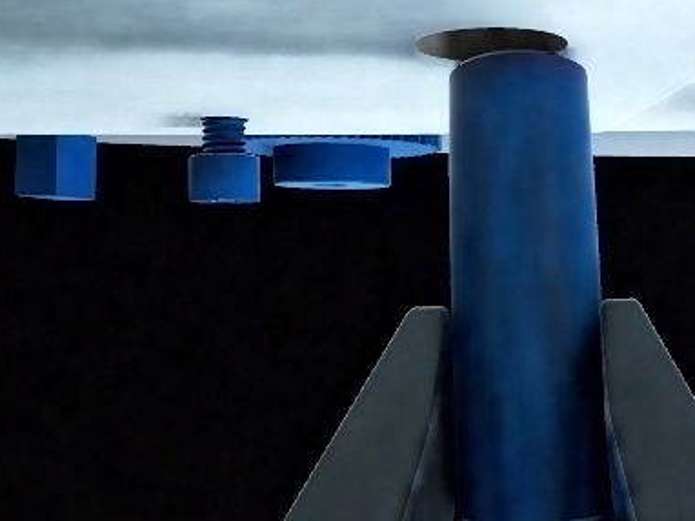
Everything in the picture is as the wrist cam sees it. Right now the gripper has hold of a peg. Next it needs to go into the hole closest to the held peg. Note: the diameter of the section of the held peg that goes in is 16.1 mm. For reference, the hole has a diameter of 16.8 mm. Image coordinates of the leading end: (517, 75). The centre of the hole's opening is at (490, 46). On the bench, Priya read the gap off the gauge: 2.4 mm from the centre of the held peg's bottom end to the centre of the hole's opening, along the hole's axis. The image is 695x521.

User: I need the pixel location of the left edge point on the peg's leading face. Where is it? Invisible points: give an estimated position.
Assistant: (448, 77)

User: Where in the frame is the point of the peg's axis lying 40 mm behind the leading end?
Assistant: (530, 430)

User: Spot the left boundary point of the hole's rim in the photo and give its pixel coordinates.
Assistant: (414, 48)

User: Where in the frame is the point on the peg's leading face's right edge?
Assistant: (587, 73)

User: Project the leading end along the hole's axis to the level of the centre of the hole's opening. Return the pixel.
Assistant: (517, 55)

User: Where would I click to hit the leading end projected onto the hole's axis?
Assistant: (491, 67)

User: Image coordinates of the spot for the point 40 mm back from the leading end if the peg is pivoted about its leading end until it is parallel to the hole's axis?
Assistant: (526, 421)

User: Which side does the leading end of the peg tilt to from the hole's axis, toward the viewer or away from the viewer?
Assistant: Away

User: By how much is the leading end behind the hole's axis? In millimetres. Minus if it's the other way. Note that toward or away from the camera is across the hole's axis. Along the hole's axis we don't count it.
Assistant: 5

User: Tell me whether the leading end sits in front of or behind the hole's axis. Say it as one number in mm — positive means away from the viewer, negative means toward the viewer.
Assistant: 5
